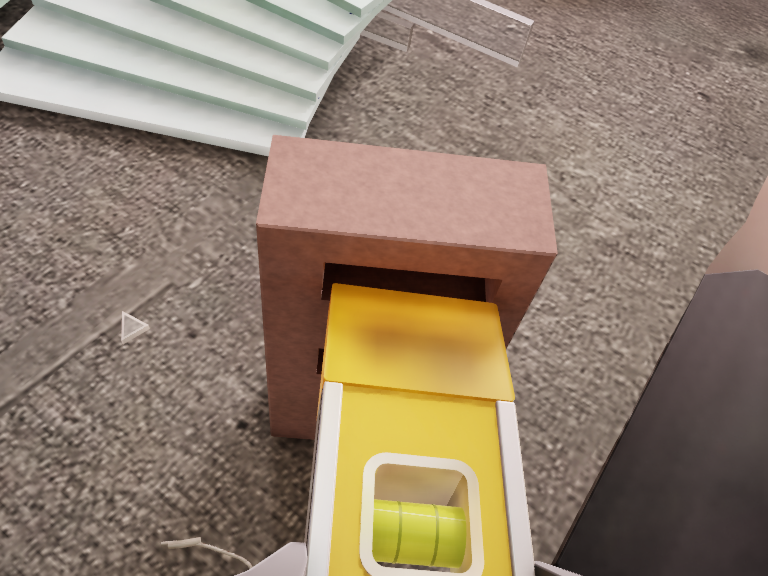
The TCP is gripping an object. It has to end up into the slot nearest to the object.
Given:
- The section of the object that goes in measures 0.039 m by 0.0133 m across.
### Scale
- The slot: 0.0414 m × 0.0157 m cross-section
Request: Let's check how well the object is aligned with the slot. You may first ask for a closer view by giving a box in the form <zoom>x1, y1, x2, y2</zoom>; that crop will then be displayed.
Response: <zoom>240, 146, 670, 576</zoom>
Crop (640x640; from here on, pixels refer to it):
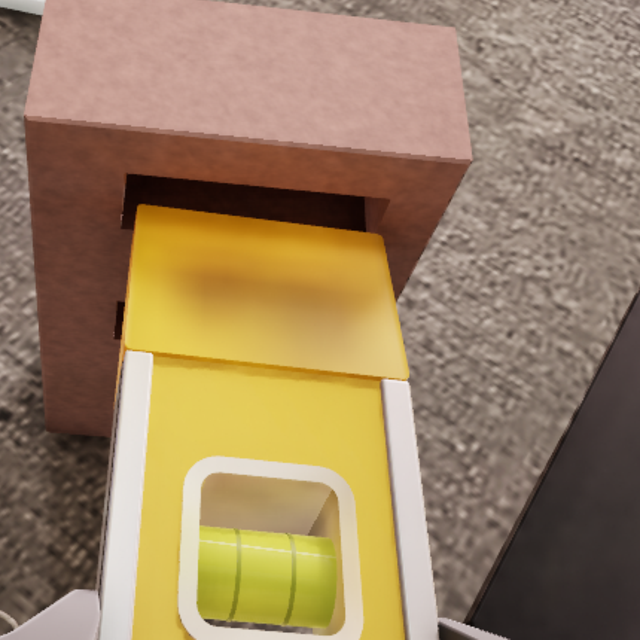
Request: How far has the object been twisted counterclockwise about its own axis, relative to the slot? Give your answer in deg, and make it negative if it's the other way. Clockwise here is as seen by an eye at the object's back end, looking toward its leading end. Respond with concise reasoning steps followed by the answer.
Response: Across its leading end, its midline runs from [135, 219] to [375, 249]
Matched to the slot, that would run from [134, 222] to [376, 245]
So it's rolled about 3° clockwise
So: -3
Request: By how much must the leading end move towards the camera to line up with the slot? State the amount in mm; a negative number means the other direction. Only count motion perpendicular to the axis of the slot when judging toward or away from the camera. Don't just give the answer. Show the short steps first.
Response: Leading end at [256, 234], slot at [251, 214]
Gap along the axis ≈ 2.9 mm
Pushed straight in, it lands at [257, 219]
Its miss has a component of 4.9 px away from the camera
Scale that way ≈ 3.49 px/mm
Offset = 4.9 / 3.49 = 1.4 mm
So: 1.4
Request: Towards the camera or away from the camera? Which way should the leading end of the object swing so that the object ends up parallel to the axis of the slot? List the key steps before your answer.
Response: Leading end at [256, 234]
50 mm back along its center line: [258, 533]
If it were straight, that would be at [250, 552]
The difference has a component of 15.2 px towards the camera
At about 2.28 px/mm, that's 15.2 / 2.28 = 6.7 mm
Its back end leans asin(6.7 / 50) = 8° that way, so its leading end points away from the camera
So: Towards
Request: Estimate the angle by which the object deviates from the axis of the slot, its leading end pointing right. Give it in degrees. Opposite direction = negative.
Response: -1
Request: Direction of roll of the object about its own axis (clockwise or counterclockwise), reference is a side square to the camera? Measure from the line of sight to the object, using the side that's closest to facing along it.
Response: Clockwise
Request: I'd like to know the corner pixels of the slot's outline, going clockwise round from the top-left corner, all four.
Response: [124, 173], [391, 199], [367, 252], [120, 229]
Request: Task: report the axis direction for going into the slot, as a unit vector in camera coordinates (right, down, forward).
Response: [0.04, -0.83, 0.56]
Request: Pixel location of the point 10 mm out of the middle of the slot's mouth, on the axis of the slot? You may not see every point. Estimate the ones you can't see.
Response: [250, 268]
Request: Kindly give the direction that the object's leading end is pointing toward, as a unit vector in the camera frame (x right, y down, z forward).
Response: [0.02, -0.74, 0.67]
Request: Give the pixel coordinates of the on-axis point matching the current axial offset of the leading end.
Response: [251, 229]
